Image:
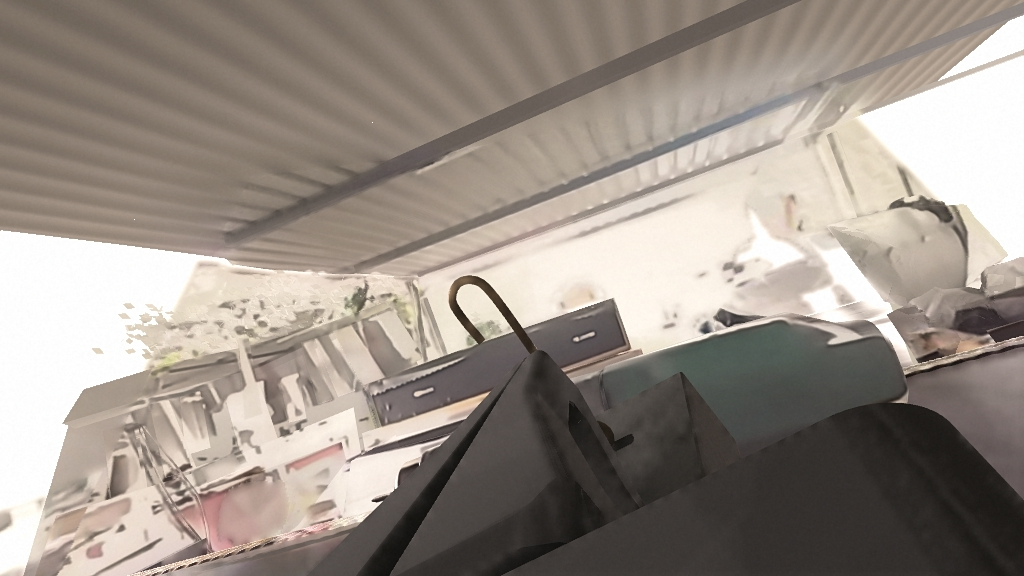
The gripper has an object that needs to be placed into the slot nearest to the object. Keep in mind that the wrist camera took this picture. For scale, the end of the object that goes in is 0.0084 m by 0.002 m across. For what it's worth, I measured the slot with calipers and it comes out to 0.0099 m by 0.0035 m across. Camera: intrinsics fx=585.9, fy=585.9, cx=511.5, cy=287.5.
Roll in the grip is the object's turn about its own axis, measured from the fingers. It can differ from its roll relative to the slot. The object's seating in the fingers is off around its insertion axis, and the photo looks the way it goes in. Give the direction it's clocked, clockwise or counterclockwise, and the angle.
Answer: clockwise, 11°

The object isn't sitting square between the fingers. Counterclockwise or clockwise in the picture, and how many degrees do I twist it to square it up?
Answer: Counterclockwise, 11°

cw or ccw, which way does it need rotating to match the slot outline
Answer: ccw

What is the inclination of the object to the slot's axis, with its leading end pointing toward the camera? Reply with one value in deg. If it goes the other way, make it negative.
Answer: 11
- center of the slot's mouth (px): (615, 446)
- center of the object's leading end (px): (607, 451)
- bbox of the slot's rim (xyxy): [597, 433, 634, 458]
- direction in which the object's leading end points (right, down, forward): [0.61, 0.79, 0.08]

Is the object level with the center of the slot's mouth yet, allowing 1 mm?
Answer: yes
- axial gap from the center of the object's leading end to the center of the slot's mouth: 0.4 mm
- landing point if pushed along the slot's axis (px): (608, 452)
